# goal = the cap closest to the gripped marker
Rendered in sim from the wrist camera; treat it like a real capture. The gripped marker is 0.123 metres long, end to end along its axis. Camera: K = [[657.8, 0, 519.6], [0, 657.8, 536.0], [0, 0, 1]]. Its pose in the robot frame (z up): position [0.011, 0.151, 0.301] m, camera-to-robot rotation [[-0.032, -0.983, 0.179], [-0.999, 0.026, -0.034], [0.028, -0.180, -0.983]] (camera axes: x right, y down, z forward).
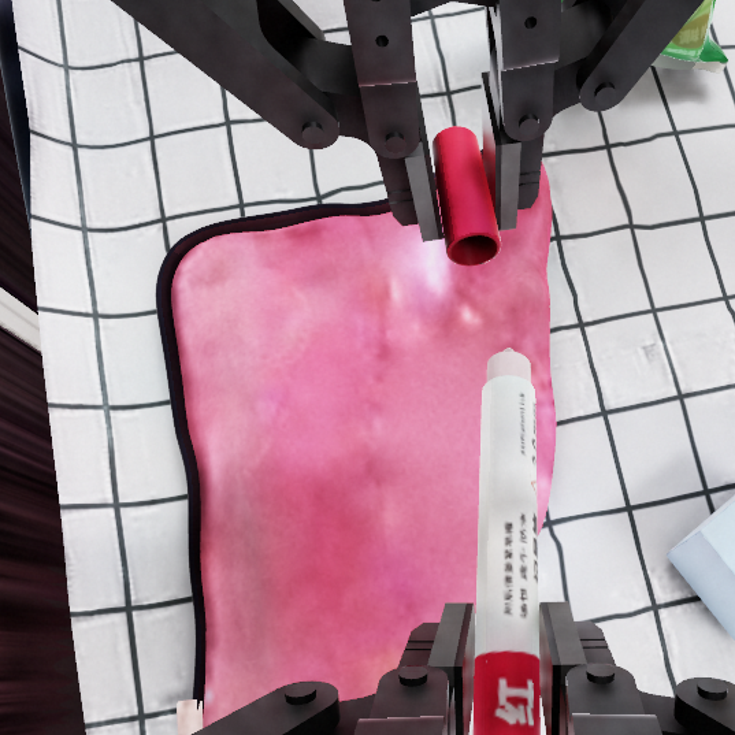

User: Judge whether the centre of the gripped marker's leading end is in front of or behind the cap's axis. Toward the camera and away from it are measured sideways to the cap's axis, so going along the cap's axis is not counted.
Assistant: Behind

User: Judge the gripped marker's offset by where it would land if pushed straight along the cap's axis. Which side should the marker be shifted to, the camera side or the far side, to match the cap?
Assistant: The camera side, 5.3 mm.

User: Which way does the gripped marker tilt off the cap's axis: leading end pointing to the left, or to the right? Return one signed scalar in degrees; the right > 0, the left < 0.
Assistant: +9

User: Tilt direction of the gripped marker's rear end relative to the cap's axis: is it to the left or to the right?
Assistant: Left

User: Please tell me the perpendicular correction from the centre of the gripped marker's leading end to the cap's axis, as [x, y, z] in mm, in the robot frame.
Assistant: [-0.8, 5.0, 4.8]

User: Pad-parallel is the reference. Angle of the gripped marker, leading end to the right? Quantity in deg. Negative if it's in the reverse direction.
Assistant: +1

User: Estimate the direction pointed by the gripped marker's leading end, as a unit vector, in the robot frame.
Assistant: [0.96, -0.04, -0.26]

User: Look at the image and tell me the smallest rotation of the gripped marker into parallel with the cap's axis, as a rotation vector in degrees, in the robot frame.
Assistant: [2, -15, 10]

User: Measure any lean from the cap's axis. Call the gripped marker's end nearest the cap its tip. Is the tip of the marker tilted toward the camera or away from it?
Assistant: away

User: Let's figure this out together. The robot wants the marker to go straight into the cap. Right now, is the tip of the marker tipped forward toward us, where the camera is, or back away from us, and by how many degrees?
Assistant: Back away from us, 16 degrees.
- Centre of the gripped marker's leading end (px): (508, 349)
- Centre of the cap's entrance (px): (474, 250)
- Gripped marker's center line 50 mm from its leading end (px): (508, 499)
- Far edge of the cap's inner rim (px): (477, 264)
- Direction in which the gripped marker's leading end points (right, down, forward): [0.00, -0.90, 0.43]
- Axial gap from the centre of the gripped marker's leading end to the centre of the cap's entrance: 30.0 mm
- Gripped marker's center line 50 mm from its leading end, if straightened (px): (539, 513)
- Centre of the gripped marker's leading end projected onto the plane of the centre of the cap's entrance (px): (491, 257)
